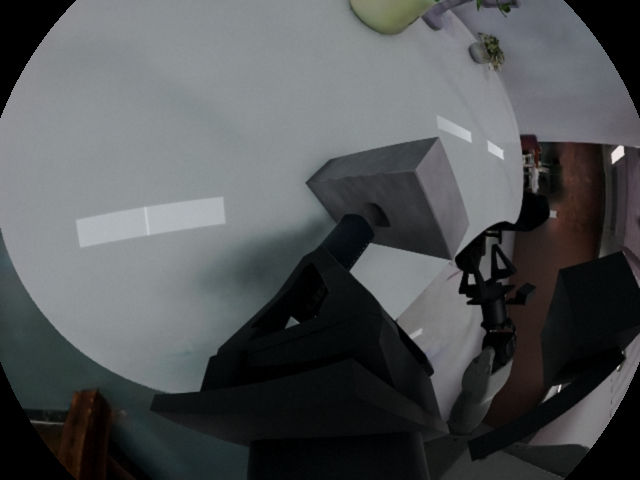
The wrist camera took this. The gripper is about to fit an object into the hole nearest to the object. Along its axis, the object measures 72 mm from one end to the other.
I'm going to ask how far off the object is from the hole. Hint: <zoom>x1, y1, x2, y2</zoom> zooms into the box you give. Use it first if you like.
<zoom>240, 190, 420, 370</zoom>
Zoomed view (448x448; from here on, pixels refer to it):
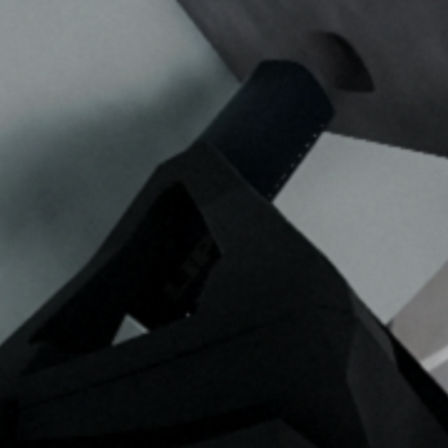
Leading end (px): (299, 89)
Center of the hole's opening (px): (337, 62)
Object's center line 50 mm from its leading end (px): (182, 238)
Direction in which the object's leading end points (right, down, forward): [0.60, -0.72, 0.35]
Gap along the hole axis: 11 mm
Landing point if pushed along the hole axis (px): (322, 60)
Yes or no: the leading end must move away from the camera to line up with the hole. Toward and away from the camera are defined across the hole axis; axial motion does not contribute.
No
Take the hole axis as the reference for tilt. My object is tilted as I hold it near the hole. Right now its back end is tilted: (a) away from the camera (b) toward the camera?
b
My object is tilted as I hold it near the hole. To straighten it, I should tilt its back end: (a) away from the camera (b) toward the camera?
a
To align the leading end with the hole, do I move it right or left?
Right
